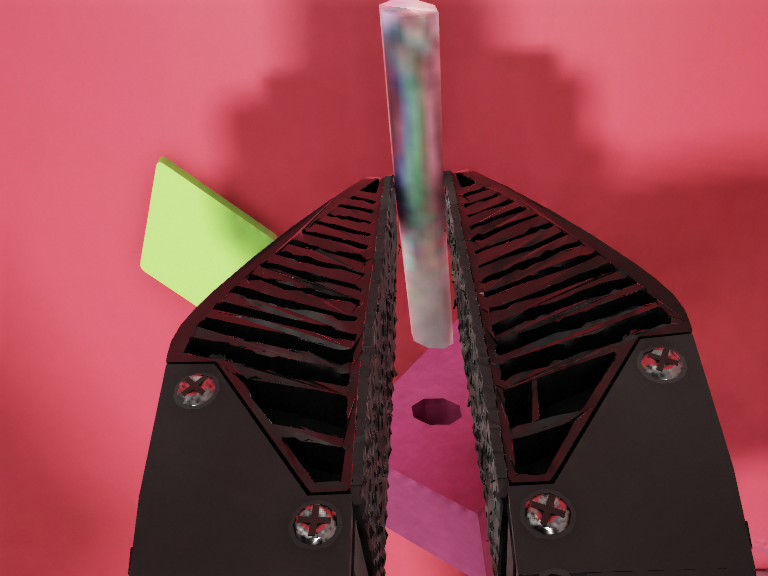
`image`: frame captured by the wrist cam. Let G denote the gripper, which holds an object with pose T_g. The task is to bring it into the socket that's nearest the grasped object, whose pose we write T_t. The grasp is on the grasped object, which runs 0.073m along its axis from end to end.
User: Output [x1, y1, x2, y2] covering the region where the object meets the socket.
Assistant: [310, 230, 640, 560]
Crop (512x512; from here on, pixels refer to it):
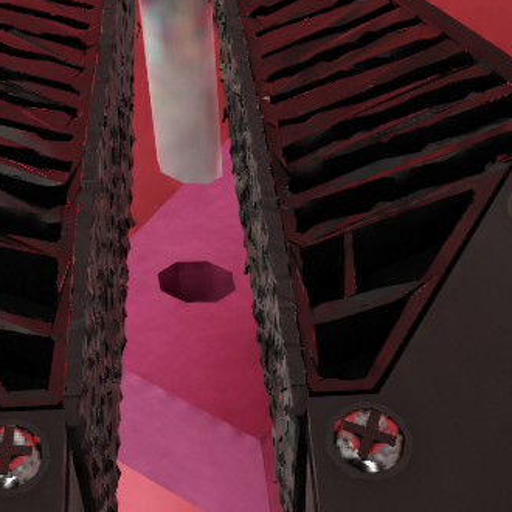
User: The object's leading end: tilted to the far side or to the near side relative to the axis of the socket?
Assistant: far side
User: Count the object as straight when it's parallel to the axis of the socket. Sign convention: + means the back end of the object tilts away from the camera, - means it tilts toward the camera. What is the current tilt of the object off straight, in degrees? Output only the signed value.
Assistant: -8
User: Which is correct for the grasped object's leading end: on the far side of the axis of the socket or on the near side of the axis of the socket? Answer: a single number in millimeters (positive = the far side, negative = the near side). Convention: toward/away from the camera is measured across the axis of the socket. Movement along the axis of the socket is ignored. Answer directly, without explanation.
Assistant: -5.4
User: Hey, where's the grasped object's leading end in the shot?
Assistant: (189, 167)
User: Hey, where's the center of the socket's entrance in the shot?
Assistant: (196, 281)
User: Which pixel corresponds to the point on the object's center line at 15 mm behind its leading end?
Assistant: (184, 89)
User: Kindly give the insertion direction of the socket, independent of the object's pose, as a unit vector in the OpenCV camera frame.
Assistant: [0.15, 0.78, 0.60]
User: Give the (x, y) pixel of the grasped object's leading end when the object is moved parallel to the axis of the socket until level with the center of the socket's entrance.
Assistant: (211, 306)
